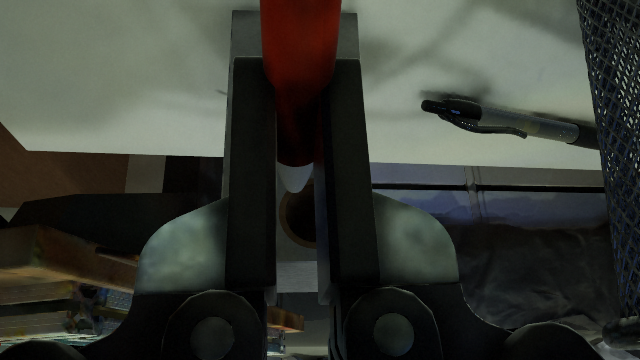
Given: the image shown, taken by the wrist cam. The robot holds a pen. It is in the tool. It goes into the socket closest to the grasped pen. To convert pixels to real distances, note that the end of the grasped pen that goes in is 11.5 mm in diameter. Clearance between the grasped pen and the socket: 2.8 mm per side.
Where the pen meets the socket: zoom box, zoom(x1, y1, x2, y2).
zoom(190, 20, 470, 300)
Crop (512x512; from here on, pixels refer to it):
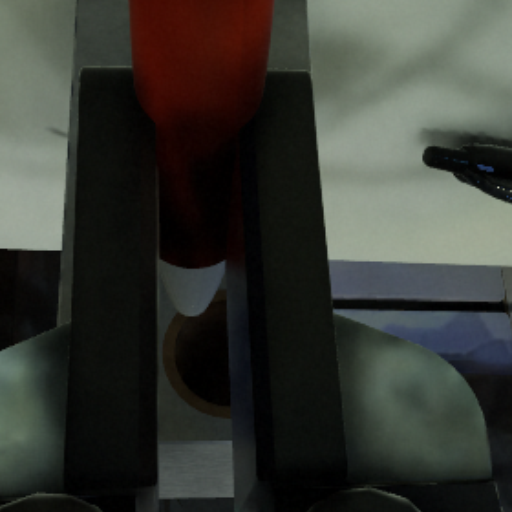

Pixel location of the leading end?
[190, 302]

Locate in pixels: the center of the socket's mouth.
[230, 352]

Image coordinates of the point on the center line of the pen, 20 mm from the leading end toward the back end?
[193, 204]

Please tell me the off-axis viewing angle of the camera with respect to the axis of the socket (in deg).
19

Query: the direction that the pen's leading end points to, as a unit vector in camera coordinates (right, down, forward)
[-0.06, 0.52, 0.85]

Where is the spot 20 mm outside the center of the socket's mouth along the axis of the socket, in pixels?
[238, 302]

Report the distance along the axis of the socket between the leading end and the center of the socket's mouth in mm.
23.8 mm

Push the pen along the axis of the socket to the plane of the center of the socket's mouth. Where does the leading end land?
[188, 362]

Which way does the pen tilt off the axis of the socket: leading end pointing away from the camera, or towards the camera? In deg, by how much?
9 degrees towards

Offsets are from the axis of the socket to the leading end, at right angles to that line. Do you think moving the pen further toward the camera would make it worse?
Yes

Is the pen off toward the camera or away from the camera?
toward the camera
